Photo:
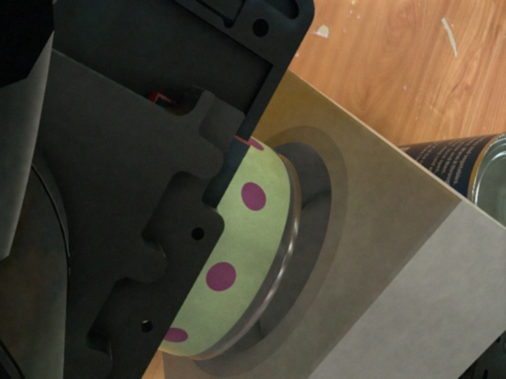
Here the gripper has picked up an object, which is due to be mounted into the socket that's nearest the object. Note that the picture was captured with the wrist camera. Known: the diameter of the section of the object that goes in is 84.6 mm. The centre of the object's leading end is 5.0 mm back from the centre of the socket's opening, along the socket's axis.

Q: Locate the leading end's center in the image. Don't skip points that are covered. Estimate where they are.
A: [229, 249]
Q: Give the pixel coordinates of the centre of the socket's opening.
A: [251, 241]
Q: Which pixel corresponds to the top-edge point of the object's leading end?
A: [275, 154]
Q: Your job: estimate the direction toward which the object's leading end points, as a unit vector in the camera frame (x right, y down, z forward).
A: [0.78, 0.44, 0.44]
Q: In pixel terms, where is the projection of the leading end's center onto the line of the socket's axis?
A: [240, 236]
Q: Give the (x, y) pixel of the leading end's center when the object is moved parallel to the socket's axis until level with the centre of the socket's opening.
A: [240, 254]
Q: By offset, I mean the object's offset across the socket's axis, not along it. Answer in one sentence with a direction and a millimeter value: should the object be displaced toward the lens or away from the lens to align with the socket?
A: It should be displaced 3.7 mm toward the lens.
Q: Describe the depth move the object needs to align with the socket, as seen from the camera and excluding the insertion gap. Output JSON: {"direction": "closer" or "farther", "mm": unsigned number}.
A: {"direction": "closer", "mm": 3.7}
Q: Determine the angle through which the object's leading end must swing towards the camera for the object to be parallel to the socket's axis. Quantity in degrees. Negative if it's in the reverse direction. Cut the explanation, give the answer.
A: 0
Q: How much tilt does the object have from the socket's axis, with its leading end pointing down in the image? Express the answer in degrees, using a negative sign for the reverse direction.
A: +1
